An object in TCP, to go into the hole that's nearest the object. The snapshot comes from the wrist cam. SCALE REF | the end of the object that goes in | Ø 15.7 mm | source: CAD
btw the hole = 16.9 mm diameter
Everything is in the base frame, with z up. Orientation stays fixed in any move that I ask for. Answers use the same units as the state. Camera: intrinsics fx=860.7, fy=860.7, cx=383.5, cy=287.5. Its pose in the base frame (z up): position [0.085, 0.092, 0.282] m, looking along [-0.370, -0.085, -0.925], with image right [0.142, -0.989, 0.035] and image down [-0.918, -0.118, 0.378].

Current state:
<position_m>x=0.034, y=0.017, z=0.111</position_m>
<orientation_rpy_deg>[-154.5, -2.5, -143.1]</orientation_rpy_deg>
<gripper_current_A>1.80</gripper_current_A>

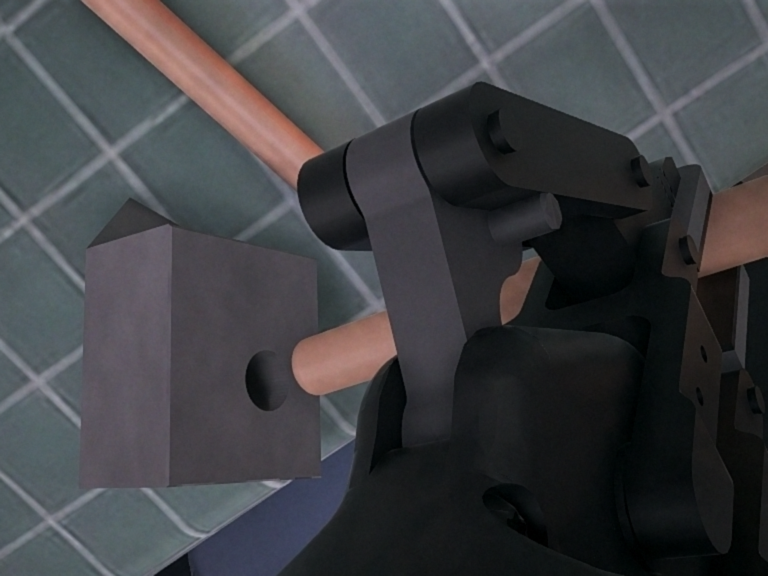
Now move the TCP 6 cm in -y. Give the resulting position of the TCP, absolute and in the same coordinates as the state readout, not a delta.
x=0.034, y=-0.043, z=0.111
